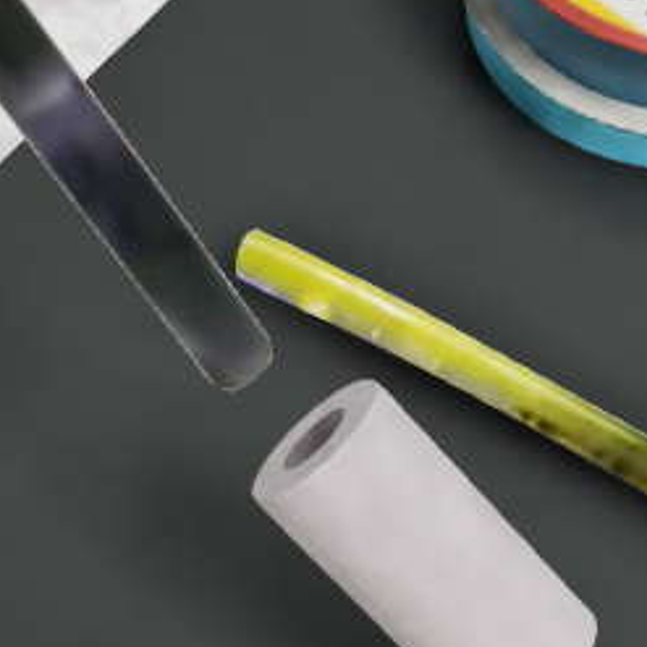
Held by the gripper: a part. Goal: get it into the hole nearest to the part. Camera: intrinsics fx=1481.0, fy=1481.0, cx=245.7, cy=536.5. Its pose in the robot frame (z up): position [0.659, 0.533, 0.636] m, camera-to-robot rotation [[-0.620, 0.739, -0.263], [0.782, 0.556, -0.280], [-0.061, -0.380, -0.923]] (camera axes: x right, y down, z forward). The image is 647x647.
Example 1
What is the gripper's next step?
Tilt the part's back end 7 deg to the left and 8 deg away from the viewer, pivoting on its leading end. Move the part 1 mm away from the viewer. Then push it straight in.

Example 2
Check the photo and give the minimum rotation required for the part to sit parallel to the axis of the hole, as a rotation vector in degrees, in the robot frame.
[10, 2, 3]

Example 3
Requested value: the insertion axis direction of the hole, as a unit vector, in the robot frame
[0.00, 0.82, -0.57]

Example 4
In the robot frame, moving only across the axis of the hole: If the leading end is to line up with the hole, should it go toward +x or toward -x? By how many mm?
0 mm

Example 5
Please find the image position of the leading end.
(249, 372)

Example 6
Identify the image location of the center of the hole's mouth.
(313, 439)

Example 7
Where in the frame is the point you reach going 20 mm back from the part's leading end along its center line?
(136, 221)

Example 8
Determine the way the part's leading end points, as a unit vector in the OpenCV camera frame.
[0.56, 0.71, 0.43]

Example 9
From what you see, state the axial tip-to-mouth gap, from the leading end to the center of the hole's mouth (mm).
10 mm

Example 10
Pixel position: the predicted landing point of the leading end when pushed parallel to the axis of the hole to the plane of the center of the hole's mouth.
(314, 440)
